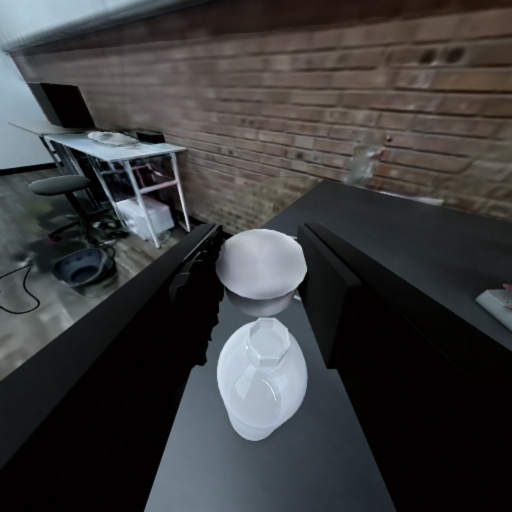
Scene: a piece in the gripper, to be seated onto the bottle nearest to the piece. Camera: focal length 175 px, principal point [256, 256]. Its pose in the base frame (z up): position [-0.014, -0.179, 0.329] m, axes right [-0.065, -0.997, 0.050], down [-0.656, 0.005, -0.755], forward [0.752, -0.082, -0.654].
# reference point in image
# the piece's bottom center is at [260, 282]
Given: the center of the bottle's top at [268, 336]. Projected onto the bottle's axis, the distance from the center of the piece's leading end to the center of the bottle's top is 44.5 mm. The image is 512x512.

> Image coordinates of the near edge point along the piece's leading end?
[254, 316]
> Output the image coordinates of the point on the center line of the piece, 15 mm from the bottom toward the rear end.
[260, 260]
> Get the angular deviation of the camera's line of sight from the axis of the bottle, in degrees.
25.3°
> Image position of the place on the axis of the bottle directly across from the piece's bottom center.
[278, 289]
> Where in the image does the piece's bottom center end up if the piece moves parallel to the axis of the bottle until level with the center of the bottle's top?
[255, 330]
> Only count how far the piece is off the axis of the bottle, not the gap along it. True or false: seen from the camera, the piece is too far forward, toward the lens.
False
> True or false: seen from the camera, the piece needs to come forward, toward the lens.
True
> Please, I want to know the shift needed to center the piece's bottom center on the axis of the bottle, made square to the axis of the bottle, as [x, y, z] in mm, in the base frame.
[-4.2, -7.5, 0.0]
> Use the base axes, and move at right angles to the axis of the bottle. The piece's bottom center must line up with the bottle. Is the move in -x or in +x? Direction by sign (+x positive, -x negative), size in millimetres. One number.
-4.2
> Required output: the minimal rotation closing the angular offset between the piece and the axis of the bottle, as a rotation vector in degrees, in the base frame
[4, 7, 0]
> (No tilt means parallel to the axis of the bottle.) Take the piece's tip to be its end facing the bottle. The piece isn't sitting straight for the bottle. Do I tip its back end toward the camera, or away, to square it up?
Away
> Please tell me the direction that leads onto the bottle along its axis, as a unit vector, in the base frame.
[0.00, 0.00, -1.00]
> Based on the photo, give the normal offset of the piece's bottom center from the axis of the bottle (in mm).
8.6 mm
